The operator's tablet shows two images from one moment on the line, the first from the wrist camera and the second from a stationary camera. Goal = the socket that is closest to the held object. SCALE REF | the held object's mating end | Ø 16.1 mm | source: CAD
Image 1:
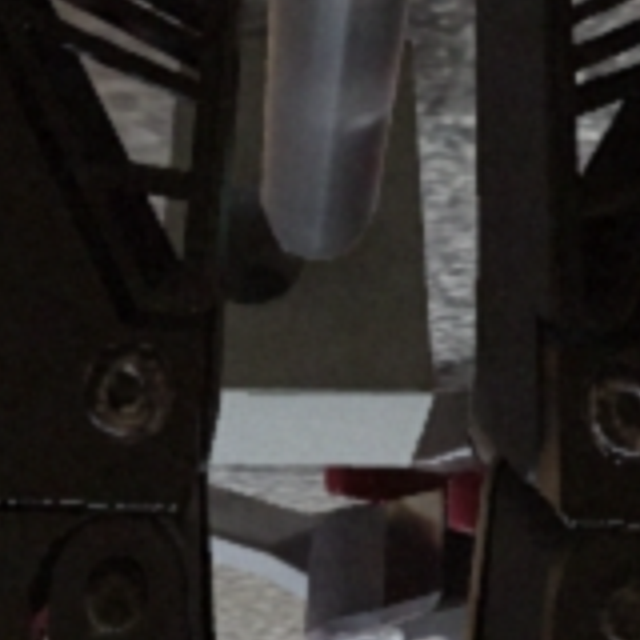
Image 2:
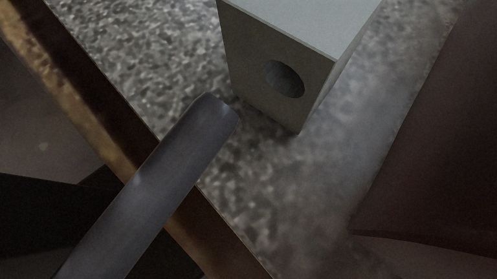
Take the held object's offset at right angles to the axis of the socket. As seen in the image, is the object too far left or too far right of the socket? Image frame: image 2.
Too far left

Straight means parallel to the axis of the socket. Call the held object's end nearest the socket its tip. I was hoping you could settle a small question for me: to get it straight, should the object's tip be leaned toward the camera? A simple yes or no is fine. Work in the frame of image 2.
No

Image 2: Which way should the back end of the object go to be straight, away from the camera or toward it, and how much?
Toward the camera, 7 degrees.

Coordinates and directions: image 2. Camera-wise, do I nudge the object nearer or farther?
farther

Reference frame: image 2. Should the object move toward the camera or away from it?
away
